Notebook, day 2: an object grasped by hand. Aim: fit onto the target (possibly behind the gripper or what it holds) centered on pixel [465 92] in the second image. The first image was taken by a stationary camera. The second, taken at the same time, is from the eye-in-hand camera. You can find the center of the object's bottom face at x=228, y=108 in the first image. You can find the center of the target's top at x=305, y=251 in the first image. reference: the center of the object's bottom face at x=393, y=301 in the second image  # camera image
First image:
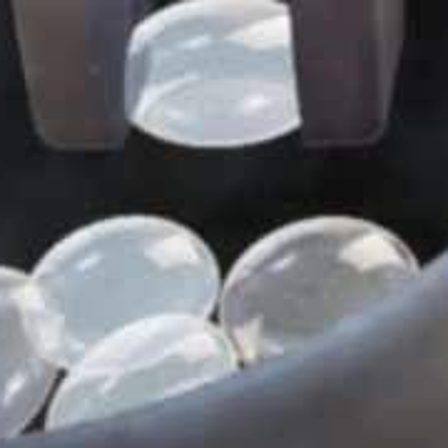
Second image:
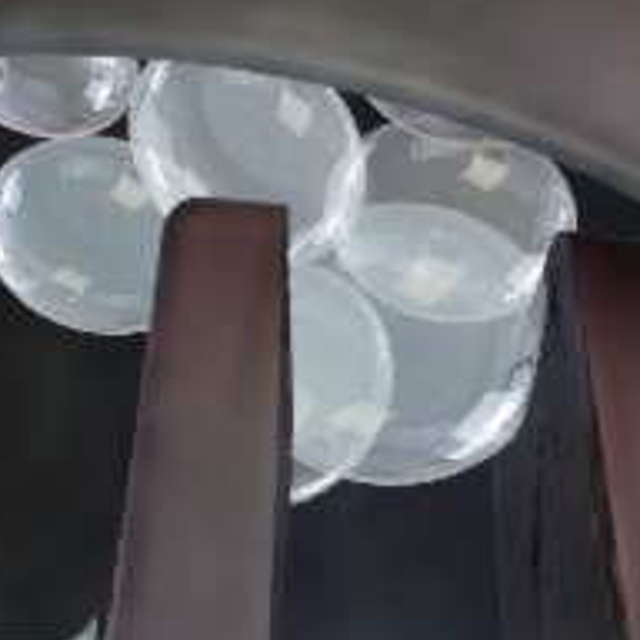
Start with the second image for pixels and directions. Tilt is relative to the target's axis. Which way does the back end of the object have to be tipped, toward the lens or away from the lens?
Away from the lens
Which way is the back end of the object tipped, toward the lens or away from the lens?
Toward the lens
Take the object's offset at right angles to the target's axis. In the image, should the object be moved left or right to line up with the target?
Right
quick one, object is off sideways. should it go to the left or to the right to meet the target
to the right
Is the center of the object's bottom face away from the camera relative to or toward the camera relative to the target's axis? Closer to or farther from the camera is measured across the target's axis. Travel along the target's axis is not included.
away
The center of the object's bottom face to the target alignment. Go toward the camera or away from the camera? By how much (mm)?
0.8 mm toward
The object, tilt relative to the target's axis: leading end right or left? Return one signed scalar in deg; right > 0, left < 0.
-9
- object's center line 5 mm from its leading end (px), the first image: x=223, y=55
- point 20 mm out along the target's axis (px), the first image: x=249, y=73
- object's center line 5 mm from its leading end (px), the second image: x=396, y=364
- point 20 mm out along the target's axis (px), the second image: x=429, y=336
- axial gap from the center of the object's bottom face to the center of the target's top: 17.3 mm
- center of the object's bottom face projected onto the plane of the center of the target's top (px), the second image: x=428, y=94
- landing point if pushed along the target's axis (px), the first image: x=278, y=261
